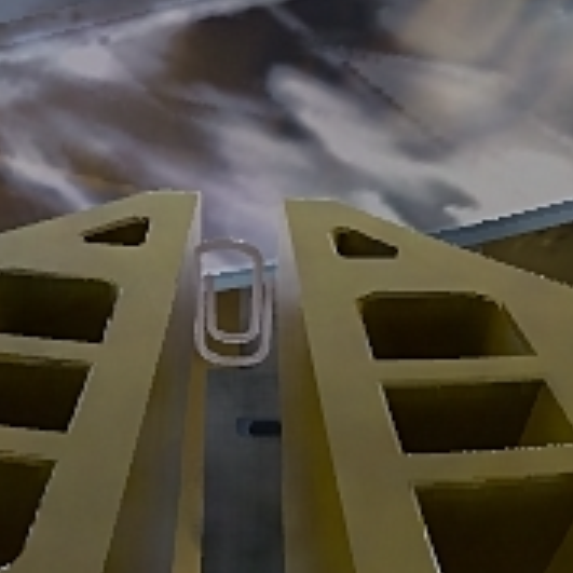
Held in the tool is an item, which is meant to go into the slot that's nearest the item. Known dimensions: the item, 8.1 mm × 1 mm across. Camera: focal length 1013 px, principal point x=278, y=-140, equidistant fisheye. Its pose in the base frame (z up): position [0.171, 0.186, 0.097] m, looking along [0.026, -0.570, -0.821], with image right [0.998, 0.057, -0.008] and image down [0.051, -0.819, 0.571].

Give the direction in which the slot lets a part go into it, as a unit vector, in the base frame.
[0.11, -0.92, -0.37]
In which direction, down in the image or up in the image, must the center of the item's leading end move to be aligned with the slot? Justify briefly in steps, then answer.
Leading end at x=232, y=363, slot at x=275, y=426
Gap along the axis ≈ 2.3 mm
Pushed straight in, it lands at x=234, y=364
Its miss has a component of 61.6 px up in the image
Scale that way ≈ 8.3 px/mm
Offset = 61.6 / 8.3 = 7.4 mm
Final answer: down
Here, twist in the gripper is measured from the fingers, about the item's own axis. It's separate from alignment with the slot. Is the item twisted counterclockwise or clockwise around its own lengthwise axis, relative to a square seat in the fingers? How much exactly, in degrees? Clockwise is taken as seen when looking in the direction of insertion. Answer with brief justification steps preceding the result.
Across its leading end, its midline runs from x=206, y=361 to x=258, y=364
Square in the fingers, that would run from x=206, y=362 to x=258, y=364
So it's rolled about 2° clockwise
Final answer: clockwise, 2°
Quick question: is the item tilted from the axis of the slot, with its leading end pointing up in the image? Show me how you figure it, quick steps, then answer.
Leading end at x=232, y=363
20 mm back along its center line: x=233, y=285
If it were straight, that would be at x=209, y=345
The difference has a component of 62.2 px up in the image
At about 9.94 px/mm, that's 62.2 / 9.94 = 6.3 mm
Its tail end leans asin(6.3 / 20) = 18° that way, so its leading end points down in the image
Final answer: no
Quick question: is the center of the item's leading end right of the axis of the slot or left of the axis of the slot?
left
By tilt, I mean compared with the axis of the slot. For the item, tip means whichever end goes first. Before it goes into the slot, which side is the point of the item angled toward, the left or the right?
It's angled toward the left.
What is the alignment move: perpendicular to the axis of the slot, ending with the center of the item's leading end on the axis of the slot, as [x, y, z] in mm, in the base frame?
[5.0, -2.2, 7.0]
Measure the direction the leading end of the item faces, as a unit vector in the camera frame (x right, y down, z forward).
[-0.04, 0.78, 0.62]
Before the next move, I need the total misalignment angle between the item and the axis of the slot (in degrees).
19°
